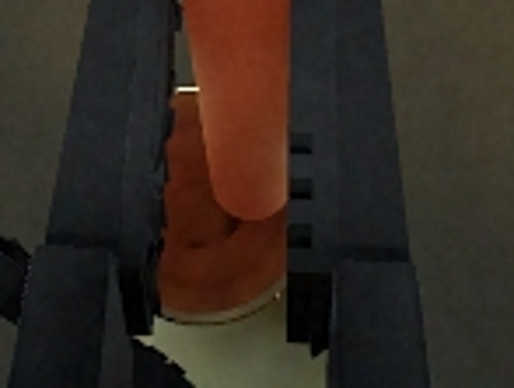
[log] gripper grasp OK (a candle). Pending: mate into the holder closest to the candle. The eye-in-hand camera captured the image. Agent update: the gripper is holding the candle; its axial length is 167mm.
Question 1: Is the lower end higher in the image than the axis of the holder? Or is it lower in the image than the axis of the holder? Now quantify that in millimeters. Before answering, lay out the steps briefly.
Lower end at [251, 181], holder at [199, 199]
Gap along the axis ≈ 2.3 mm
Pushed straight in, it lands at [251, 185]
Its miss has a component of 13.2 px toward the top of the picture
Scale that way ≈ 6.89 px/mm
Offset = 13.2 / 6.89 = 1.9 mm
=> Higher, 1.9 mm
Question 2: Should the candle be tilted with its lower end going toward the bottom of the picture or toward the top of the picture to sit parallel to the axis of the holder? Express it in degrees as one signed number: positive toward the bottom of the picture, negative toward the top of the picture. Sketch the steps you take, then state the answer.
Lower end at [251, 181]
50 mm back along its center line: [244, 78]
If it were straight, that would be at [246, 83]
The difference has a component of 4.4 px toward the top of the picture
At about 8.49 px/mm, that's 4.4 / 8.49 = 0.5 mm
Its upper end leans asin(0.5 / 50) = 1° that way, so its lower end points toward the bottom of the picture
=> -1
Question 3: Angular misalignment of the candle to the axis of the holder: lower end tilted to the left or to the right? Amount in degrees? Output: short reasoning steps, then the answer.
Lower end at [251, 181]
50 mm back along its center line: [244, 78]
If it were straight, that would be at [246, 83]
The difference has a component of 2.0 px to the left
At about 8.71 px/mm, that's 2.0 / 8.71 = 0.2 mm
Its upper end leans asin(0.2 / 50) = 0° that way
=> 0°
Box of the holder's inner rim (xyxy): [96, 97, 304, 308]
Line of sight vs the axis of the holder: 12°
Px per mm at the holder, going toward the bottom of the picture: 6.9
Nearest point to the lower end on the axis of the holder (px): [199, 195]
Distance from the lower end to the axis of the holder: 7.9 mm
